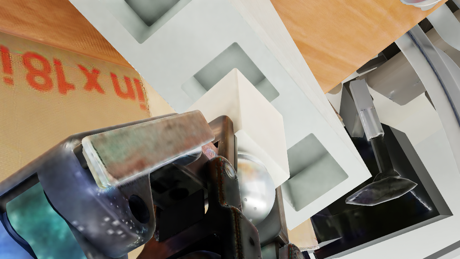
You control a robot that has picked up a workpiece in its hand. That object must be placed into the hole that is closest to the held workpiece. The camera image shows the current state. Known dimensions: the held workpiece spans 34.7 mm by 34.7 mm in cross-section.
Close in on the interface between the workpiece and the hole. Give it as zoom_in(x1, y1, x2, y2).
zoom_in(120, 10, 340, 230)
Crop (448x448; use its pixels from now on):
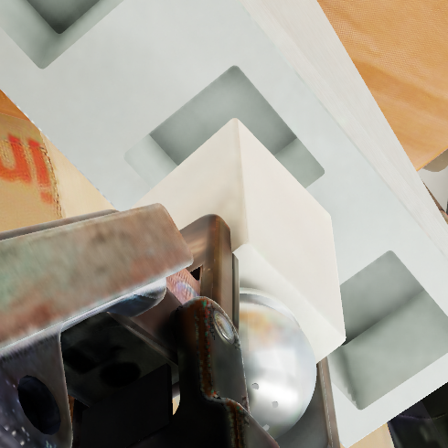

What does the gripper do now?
Twist the workpiece 3° clockwise, as seen from its tail end. Then guide it straight in.

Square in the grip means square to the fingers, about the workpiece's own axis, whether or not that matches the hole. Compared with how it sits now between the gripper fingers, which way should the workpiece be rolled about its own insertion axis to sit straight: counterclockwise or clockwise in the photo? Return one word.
clockwise

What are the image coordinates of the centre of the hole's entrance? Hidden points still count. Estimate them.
(224, 164)

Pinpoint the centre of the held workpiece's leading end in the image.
(229, 213)

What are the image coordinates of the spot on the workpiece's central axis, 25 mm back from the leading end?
(233, 261)

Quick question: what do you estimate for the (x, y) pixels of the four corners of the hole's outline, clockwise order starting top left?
(121, 156), (235, 63), (326, 172), (215, 256)

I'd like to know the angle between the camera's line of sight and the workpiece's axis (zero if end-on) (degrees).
24

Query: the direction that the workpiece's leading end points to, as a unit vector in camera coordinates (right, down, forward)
[-0.03, -0.44, 0.90]

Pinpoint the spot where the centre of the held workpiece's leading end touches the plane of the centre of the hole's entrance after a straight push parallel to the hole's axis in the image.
(224, 163)

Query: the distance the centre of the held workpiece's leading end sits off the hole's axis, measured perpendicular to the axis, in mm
0.3
